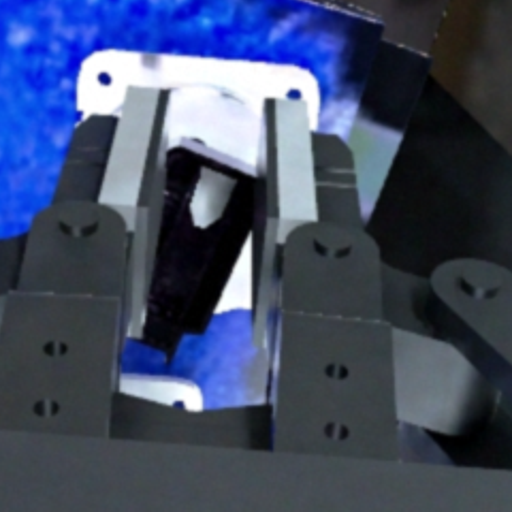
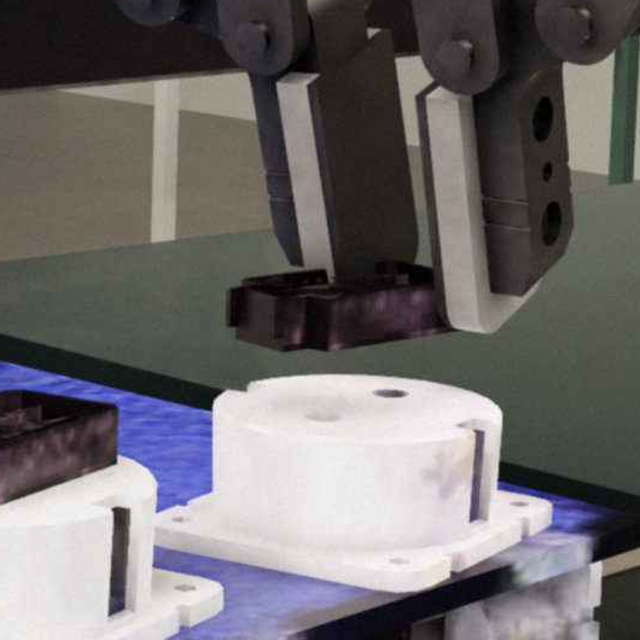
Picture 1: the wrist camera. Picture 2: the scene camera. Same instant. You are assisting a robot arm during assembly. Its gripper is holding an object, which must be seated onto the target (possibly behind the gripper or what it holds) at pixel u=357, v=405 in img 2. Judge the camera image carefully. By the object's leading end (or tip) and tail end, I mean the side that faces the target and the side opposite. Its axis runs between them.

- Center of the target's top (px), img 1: (188, 206)
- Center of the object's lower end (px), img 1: (182, 241)
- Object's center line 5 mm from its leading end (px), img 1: (181, 250)
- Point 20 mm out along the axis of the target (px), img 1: (183, 238)
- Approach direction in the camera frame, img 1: [0.00, -0.28, 0.96]
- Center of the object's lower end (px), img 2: (347, 330)
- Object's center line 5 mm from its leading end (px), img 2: (348, 296)
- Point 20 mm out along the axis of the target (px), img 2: (363, 267)
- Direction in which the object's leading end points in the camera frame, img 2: [-0.04, 0.99, 0.15]
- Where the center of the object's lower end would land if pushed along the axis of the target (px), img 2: (344, 408)
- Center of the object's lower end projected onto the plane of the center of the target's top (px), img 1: (185, 223)

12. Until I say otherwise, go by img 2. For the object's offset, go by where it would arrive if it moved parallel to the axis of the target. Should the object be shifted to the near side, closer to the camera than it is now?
No

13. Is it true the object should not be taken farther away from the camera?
No

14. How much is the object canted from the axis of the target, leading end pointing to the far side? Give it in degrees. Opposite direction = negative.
1
